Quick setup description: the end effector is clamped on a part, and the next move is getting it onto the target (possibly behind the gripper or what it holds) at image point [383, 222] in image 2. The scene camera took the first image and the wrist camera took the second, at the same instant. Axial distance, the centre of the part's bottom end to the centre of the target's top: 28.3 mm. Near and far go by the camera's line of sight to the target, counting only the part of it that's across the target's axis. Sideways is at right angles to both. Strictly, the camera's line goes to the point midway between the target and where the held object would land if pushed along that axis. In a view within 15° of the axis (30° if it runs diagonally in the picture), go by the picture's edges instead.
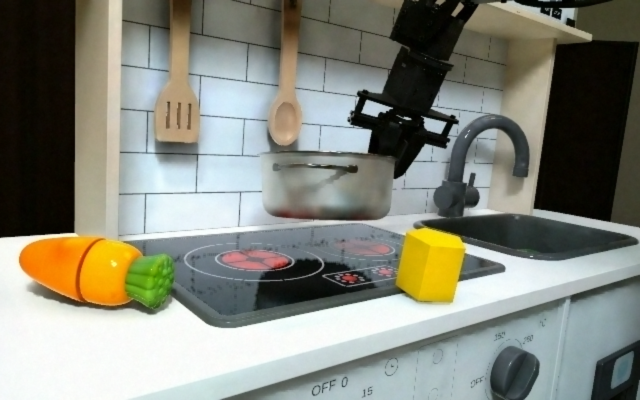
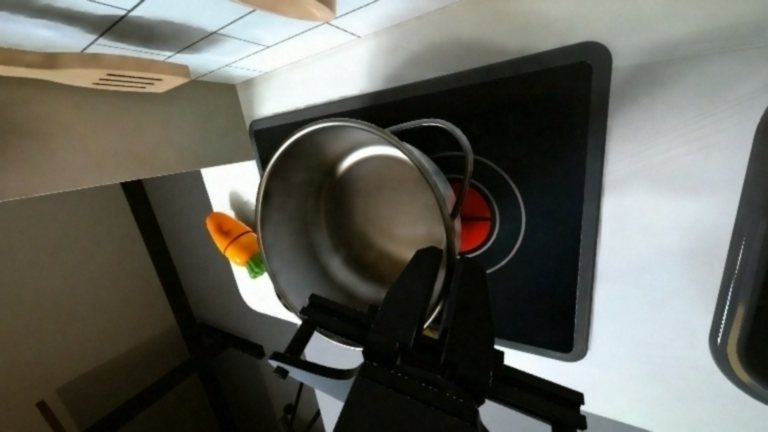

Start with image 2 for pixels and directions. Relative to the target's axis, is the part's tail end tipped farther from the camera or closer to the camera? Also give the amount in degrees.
6 degrees closer
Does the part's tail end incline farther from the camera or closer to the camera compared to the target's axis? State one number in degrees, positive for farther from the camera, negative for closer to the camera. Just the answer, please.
-6
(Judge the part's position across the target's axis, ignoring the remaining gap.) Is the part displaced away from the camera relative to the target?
No
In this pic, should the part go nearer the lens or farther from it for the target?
Farther
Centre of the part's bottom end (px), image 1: (326, 217)
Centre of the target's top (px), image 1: (315, 254)
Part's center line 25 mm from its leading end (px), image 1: (326, 188)
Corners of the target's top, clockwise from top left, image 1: (122, 243), (360, 223), (498, 264), (223, 316)
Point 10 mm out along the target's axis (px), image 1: (316, 242)
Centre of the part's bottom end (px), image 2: (382, 221)
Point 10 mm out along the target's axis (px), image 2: (377, 226)
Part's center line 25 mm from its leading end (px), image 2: (363, 230)
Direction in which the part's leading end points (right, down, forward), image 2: [0.45, -0.18, 0.88]
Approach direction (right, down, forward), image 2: [0.48, -0.31, 0.82]
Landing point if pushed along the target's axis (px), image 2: (400, 209)
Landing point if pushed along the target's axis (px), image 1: (323, 249)
